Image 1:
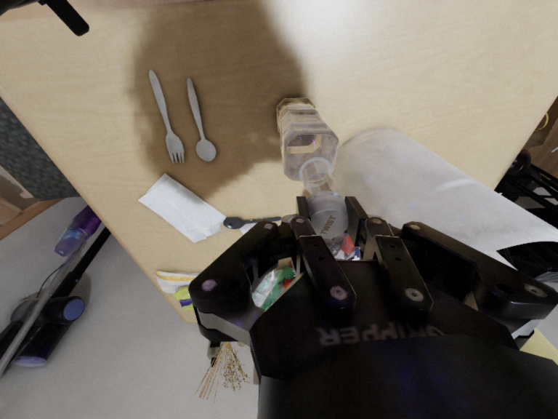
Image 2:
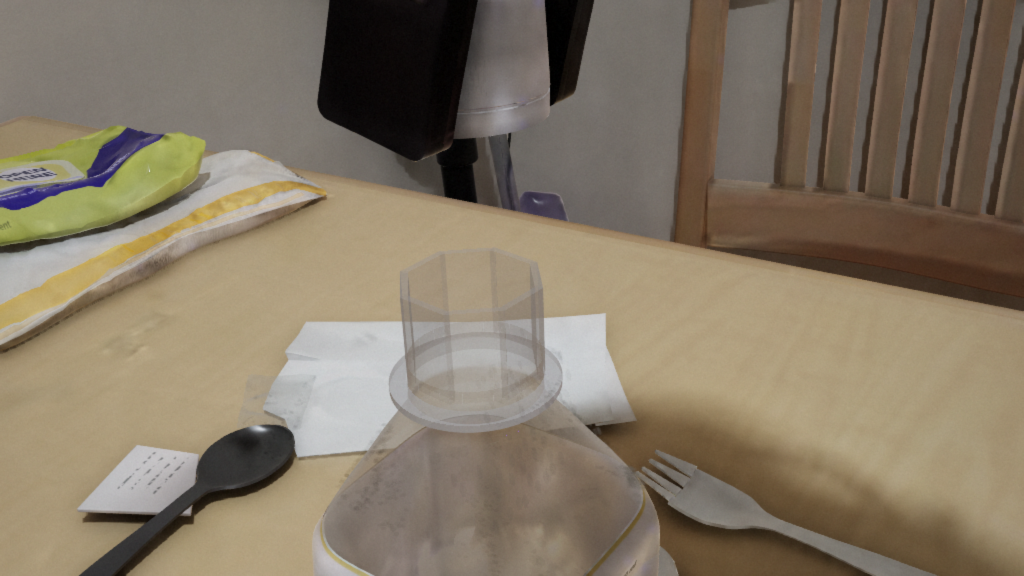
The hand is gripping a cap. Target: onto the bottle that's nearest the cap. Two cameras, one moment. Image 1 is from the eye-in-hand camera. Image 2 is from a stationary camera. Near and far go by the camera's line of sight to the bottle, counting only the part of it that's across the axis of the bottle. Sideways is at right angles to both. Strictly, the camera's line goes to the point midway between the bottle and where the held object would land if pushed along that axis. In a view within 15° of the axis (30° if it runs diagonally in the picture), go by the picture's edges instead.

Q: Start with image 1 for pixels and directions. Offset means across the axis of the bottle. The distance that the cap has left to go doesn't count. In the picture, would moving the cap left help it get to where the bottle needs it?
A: No
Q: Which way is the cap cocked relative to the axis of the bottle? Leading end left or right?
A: right
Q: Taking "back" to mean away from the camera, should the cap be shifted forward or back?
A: forward
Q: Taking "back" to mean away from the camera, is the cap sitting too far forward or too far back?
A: too far back
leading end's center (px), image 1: (324, 206)
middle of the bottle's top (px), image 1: (319, 183)
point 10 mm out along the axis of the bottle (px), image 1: (321, 190)
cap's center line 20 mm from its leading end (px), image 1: (327, 224)
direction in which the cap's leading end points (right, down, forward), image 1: [0.03, -0.65, 0.76]
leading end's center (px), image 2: (454, 113)
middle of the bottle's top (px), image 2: (470, 279)
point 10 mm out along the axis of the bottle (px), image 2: (467, 228)
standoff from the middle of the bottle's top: 30.0 mm
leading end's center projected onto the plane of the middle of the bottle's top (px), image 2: (464, 272)
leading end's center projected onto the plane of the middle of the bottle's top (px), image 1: (317, 186)
